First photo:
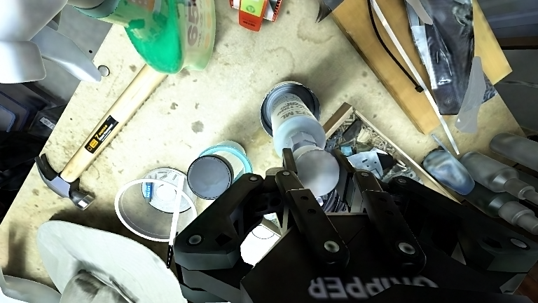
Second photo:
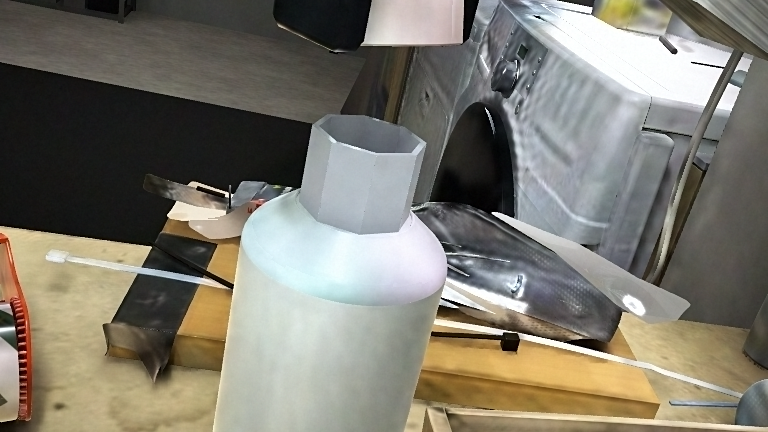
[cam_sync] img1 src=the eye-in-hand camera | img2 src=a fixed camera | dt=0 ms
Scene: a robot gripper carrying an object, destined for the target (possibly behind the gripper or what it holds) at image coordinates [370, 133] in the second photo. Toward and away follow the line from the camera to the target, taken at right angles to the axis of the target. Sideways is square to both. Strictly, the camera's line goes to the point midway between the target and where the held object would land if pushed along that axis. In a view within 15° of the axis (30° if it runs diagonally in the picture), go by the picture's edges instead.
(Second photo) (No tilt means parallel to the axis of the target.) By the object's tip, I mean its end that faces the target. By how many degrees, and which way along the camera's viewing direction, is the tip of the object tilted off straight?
10° toward the camera
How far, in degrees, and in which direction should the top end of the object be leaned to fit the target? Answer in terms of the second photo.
12° to the right
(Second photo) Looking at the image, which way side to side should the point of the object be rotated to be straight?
Left
